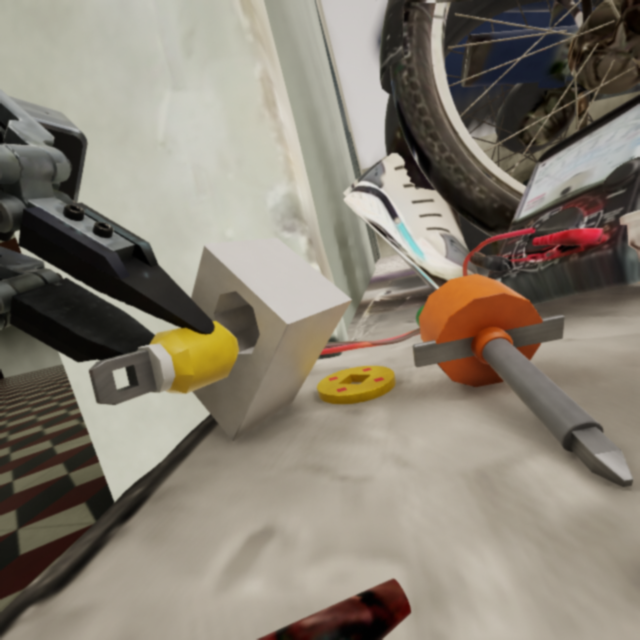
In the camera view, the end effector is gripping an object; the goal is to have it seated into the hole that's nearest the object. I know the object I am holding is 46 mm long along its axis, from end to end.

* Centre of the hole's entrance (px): (235, 323)
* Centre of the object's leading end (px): (228, 345)
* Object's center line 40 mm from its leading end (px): (119, 379)
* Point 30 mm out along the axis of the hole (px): (165, 346)
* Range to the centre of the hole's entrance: 14.1 cm
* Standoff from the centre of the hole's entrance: 9.4 mm
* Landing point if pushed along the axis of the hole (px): (247, 337)
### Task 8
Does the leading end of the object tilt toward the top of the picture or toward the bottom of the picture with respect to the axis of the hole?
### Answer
Down
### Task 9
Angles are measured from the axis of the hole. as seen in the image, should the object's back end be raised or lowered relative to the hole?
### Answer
it should be lowered.
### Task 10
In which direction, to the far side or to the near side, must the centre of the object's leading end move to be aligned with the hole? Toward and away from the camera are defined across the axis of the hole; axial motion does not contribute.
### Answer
Far side
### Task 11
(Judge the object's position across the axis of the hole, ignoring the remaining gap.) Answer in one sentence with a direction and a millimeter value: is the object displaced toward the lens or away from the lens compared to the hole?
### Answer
It is displaced 4.3 mm toward the lens.
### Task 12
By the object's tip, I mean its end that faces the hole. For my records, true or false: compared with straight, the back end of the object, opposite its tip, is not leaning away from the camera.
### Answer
True
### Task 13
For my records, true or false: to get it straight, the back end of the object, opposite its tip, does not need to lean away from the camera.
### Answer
False
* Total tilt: 7 deg
